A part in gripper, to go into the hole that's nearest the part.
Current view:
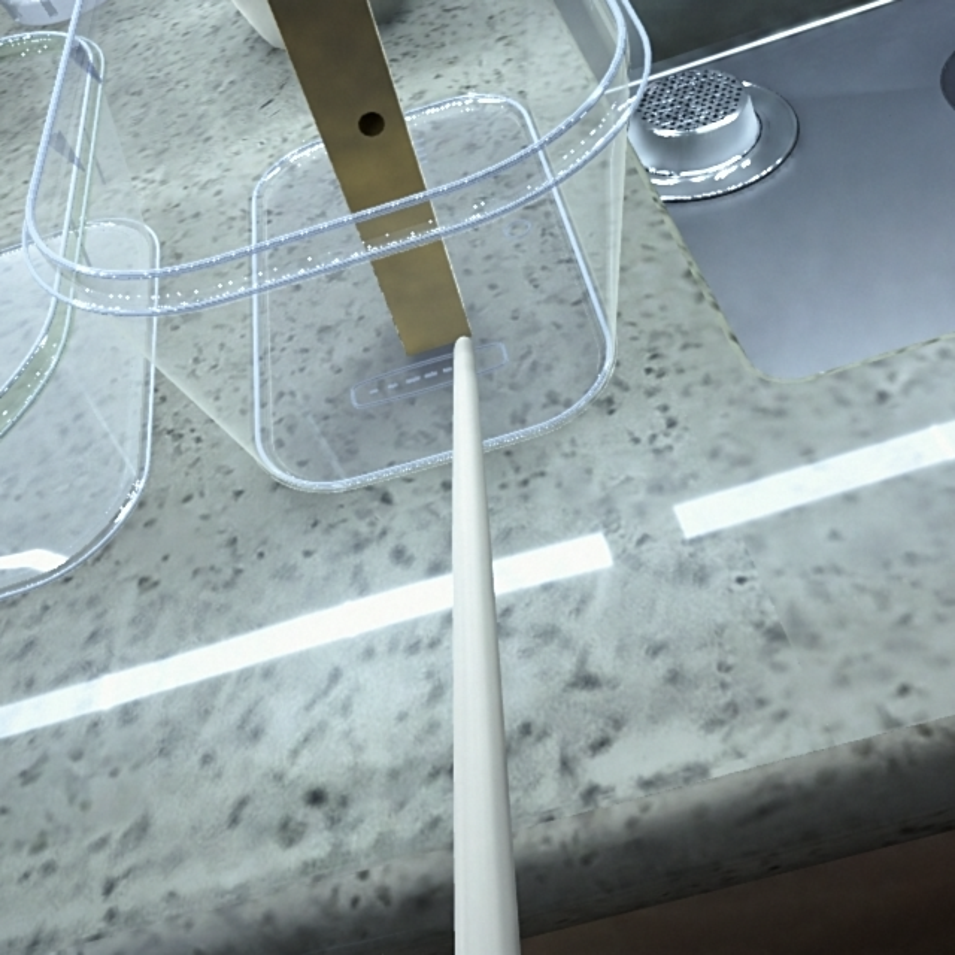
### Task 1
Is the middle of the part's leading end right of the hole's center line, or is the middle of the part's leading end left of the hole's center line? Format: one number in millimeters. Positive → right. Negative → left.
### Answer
6.4
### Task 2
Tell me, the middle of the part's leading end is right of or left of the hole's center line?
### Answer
right
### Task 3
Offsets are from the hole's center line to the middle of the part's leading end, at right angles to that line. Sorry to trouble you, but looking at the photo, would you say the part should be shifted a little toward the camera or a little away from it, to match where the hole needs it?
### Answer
toward
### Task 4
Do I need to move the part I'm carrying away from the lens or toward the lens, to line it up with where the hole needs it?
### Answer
I need to move it toward the lens.
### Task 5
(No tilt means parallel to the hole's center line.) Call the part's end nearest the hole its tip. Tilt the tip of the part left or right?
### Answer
Left
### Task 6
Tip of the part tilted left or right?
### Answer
Right
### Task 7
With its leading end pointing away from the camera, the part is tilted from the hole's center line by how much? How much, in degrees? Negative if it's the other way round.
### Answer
10
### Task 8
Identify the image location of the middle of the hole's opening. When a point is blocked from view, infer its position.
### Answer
[371, 124]
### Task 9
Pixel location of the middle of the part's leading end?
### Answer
[463, 341]
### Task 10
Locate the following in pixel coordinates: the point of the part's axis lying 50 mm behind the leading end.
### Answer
[471, 533]
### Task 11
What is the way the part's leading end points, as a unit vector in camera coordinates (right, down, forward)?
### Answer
[-0.03, -0.65, 0.76]
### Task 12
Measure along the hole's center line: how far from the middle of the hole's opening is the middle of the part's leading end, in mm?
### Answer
61.9 mm
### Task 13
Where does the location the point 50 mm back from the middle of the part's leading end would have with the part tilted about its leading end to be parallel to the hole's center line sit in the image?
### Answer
[527, 561]
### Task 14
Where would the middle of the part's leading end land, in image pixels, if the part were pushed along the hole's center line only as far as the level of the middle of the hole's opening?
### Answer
[411, 159]
